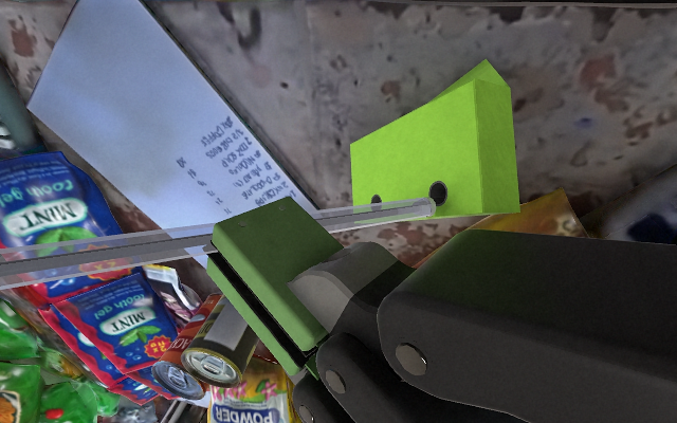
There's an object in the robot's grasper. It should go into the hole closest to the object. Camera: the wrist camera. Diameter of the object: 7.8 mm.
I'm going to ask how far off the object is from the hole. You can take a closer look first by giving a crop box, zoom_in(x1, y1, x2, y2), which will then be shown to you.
zoom_in(340, 150, 470, 280)
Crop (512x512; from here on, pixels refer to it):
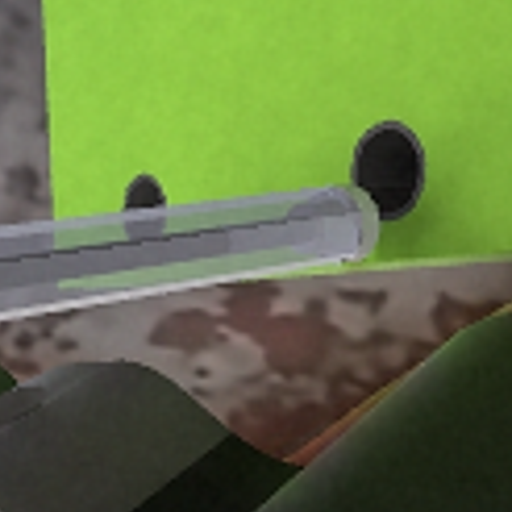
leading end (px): (353, 222)
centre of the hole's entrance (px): (387, 171)
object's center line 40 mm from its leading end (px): (23, 270)
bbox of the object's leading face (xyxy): [323, 183, 384, 260]
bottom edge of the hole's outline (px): (386, 214)
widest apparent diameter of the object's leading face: 78 px
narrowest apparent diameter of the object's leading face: 61 px
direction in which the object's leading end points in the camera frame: [0.83, -0.11, 0.55]

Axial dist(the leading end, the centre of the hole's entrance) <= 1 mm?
no
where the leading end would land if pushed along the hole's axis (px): (389, 221)

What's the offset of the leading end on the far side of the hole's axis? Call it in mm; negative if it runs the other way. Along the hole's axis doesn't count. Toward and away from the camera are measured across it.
-0.4

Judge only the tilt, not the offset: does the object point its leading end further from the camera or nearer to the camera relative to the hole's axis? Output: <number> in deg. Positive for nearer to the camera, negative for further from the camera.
-6

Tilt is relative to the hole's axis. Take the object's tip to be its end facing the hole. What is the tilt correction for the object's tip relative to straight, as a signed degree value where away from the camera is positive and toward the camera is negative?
-6°

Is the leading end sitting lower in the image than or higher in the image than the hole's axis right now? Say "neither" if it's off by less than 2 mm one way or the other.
lower

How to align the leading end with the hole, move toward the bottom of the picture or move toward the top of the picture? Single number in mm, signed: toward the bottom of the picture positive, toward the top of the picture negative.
-5.2

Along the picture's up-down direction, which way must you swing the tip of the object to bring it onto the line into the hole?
Downward

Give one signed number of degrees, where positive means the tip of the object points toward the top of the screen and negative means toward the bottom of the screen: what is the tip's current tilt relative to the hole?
5
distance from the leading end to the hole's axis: 5.2 mm
